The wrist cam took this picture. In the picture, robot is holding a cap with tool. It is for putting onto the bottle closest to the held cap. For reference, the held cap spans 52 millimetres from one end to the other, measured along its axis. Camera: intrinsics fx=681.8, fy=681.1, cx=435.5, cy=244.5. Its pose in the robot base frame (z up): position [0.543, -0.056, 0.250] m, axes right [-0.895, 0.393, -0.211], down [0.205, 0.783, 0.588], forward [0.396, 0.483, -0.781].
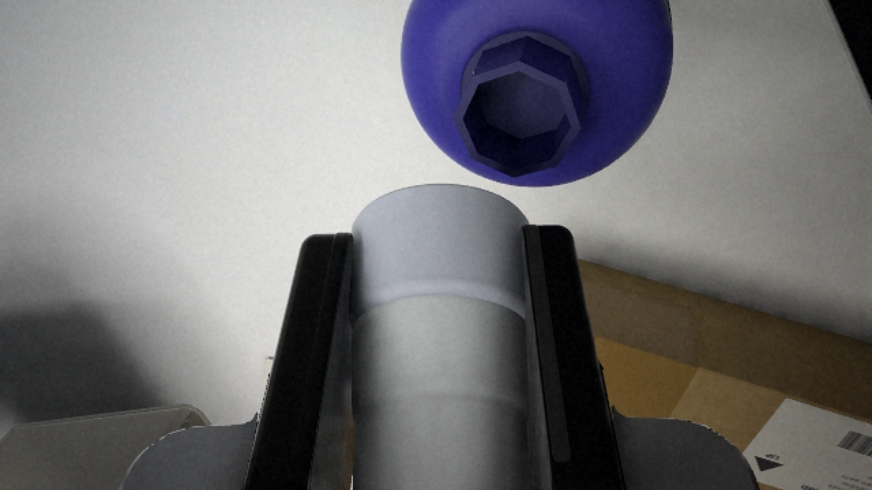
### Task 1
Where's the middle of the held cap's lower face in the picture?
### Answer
[441, 234]
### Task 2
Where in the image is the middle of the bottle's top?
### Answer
[516, 123]
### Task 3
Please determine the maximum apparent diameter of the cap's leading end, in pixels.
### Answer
180 px
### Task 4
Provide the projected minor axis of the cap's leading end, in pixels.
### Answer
95 px
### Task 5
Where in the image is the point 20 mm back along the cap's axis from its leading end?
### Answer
[440, 370]
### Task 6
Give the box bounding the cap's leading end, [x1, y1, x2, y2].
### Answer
[351, 181, 531, 277]
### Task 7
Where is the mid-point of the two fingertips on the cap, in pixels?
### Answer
[438, 281]
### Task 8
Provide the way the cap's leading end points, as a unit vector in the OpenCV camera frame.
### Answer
[0.01, -0.86, 0.52]
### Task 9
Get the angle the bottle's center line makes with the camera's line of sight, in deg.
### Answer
27°
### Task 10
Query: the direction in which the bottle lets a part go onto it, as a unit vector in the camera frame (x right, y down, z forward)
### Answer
[0.21, -0.59, 0.78]
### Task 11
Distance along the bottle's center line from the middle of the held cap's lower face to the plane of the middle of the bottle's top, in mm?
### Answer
21.3 mm
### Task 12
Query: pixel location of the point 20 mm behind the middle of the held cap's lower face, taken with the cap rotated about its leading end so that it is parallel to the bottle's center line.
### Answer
[406, 332]
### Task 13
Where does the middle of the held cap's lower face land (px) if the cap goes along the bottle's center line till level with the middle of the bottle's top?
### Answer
[467, 160]
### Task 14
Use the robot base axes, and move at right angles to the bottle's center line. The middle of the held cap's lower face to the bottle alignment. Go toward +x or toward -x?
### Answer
-x
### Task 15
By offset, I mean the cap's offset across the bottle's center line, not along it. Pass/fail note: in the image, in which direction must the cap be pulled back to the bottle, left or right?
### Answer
Right
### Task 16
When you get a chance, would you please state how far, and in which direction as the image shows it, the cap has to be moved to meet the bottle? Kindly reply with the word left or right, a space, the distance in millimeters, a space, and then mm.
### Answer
right 5.6 mm
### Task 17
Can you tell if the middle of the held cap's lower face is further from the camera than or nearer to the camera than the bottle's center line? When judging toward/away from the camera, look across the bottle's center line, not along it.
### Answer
Further
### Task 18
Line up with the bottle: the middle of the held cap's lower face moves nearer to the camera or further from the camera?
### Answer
Nearer
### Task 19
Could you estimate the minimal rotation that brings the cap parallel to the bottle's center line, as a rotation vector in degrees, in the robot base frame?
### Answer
[25, 1, 0]
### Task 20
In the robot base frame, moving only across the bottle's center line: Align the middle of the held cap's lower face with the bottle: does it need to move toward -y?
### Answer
Yes
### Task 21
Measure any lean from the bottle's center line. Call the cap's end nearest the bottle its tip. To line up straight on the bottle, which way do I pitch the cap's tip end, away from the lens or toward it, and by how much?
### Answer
Away from the lens, 20°
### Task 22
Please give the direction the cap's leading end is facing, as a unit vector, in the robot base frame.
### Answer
[0.02, -0.42, -0.91]
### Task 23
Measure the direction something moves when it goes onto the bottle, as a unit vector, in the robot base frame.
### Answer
[0.00, 0.00, -1.00]
